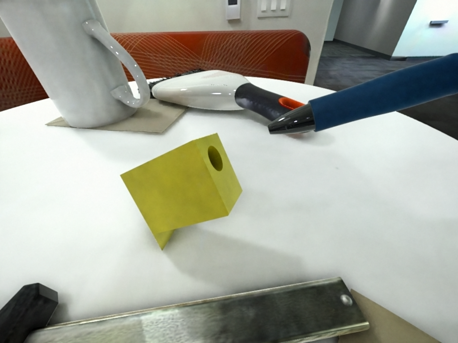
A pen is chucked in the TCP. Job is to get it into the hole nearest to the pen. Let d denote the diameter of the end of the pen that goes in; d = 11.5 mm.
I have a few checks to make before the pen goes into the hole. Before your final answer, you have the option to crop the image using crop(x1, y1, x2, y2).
crop(120, 10, 380, 270)
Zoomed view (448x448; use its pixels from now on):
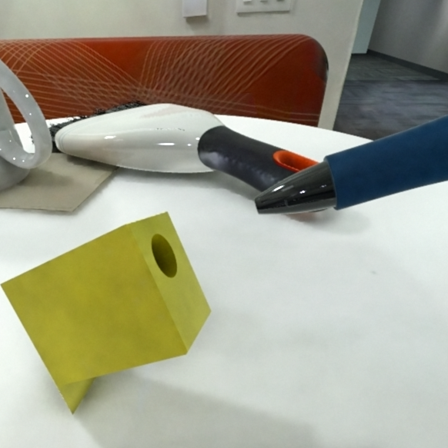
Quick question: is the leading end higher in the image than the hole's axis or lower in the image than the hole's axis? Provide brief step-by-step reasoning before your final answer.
Leading end at (256, 206), hole at (164, 255)
Gap along the axis ≈ 26.1 mm
Pushed straight in, it lands at (159, 246)
Its miss has a component of 10.3 px toward the top of the picture
Scale that way ≈ 3.89 px/mm
Offset = 10.3 / 3.89 = 2.6 mm
Answer: Higher
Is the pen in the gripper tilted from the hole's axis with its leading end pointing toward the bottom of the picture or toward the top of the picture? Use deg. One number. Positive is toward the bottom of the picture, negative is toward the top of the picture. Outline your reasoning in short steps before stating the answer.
Leading end at (256, 206)
30 mm back along its center line: (410, 160)
If it were straight, that would be at (409, 141)
The difference has a component of 17.2 px toward the bottom of the picture
At about 5.32 px/mm, that's 17.2 / 5.32 = 3.2 mm
Its tail end leans asin(3.2 / 30) = 6° that way, so its leading end points toward the top of the picture
Answer: -6
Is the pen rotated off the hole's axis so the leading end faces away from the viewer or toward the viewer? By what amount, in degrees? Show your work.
If it were straight, the pen would be seen about 83° from end-on
It's seen about 86° from end-on
Its tail end leans 86 - 83 = 3° away from the viewer, so its leading end points toward the viewer
Answer: 3° toward
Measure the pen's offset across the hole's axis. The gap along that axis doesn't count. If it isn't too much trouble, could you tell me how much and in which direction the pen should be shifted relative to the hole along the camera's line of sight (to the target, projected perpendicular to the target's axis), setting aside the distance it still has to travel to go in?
1.0 mm away from the camera
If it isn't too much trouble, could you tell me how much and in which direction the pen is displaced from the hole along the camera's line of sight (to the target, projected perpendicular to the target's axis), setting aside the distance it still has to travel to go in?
1.0 mm toward the camera
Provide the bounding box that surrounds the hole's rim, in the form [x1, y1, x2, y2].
[151, 233, 177, 277]
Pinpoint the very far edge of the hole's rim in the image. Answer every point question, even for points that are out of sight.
(173, 251)
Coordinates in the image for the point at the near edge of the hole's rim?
(155, 260)
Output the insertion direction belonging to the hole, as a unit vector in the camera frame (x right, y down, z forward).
[-0.87, 0.31, 0.39]
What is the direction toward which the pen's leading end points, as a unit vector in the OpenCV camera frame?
[-0.92, 0.22, 0.32]
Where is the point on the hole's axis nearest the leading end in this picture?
(260, 217)
